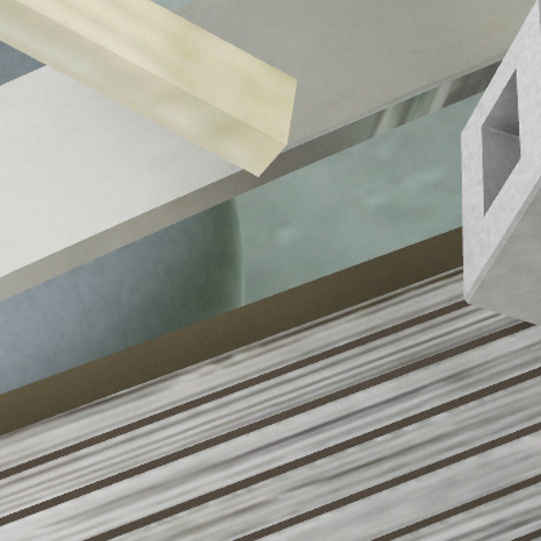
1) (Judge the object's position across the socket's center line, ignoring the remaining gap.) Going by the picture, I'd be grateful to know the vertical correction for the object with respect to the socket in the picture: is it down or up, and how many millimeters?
Up, 6.4 mm

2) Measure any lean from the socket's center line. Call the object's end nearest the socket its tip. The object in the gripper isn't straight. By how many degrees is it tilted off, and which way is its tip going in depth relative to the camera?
5°, tip away from the camera

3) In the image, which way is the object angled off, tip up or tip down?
Tip down

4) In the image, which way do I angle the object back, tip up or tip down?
Tip up
